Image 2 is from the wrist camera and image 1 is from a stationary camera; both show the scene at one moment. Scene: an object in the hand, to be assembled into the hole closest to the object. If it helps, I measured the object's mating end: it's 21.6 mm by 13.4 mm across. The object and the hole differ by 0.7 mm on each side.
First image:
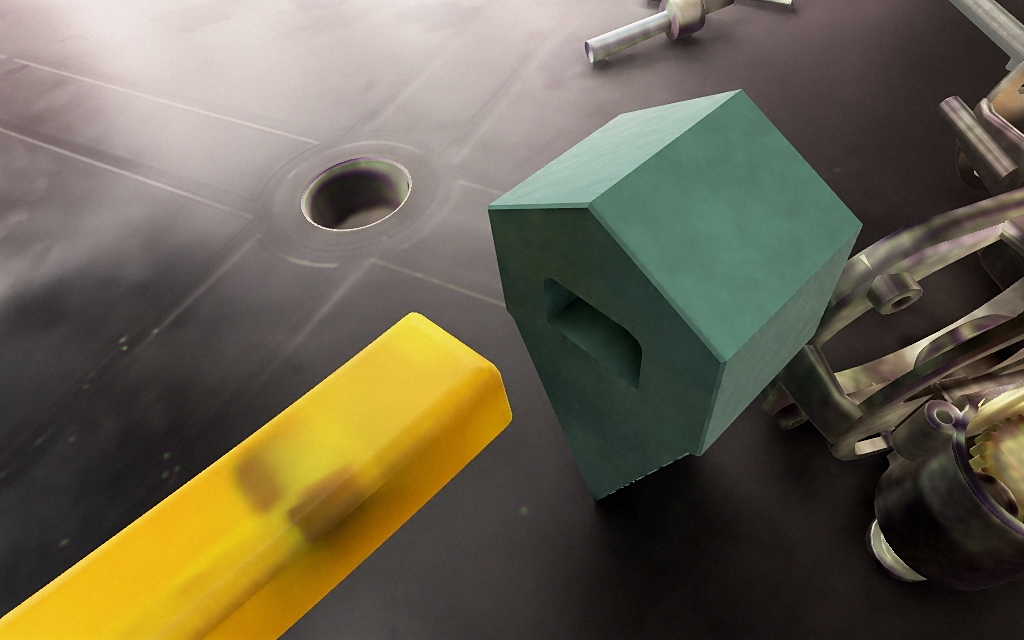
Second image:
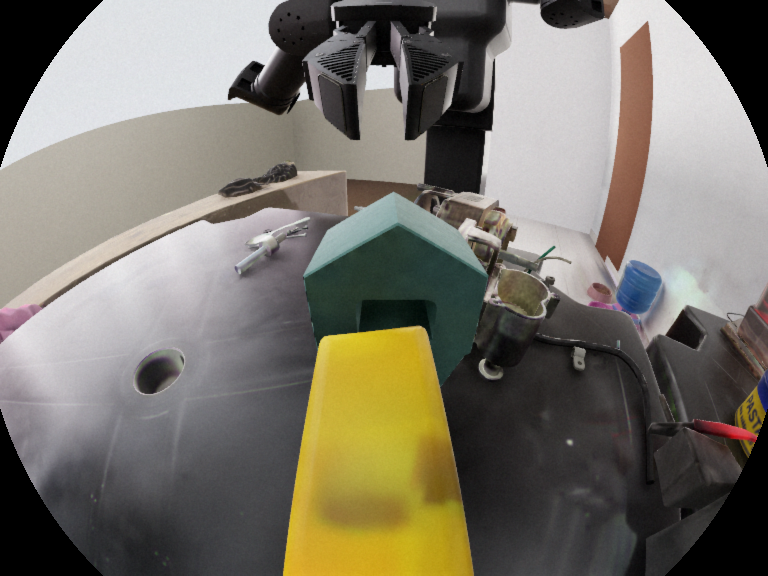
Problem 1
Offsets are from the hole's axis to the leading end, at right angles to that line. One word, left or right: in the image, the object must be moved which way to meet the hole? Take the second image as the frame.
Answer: right
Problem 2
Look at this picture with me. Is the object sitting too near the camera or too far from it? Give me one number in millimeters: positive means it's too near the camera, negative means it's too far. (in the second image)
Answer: +10.4 mm
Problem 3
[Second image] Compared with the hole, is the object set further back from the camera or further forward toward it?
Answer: Further forward
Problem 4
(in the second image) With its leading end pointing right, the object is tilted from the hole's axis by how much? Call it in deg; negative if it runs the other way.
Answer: 0
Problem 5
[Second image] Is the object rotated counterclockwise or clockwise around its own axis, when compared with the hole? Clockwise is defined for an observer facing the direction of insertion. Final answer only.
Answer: Counterclockwise
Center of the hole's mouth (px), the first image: (590, 330)
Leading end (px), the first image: (467, 358)
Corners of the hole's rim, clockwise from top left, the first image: (541, 270), (643, 340), (638, 390), (547, 322)
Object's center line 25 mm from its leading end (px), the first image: (332, 464)
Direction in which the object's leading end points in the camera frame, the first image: [0.73, -0.57, 0.37]
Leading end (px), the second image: (376, 349)
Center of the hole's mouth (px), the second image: (396, 320)
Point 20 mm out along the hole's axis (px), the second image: (398, 373)
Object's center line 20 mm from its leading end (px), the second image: (373, 438)
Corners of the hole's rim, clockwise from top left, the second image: (354, 299), (438, 299), (432, 339), (357, 339)
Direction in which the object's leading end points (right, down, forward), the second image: [0.00, -0.51, 0.86]
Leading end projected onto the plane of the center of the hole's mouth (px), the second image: (378, 290)
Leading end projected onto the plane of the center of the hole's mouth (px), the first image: (568, 277)
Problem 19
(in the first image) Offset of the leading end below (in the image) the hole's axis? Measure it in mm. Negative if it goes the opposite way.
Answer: -9.4
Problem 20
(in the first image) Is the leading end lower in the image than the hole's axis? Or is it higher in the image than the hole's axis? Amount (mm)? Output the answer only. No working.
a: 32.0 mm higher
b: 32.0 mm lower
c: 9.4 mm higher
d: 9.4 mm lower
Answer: c
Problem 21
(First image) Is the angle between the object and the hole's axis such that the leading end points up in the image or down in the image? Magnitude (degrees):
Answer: 0°
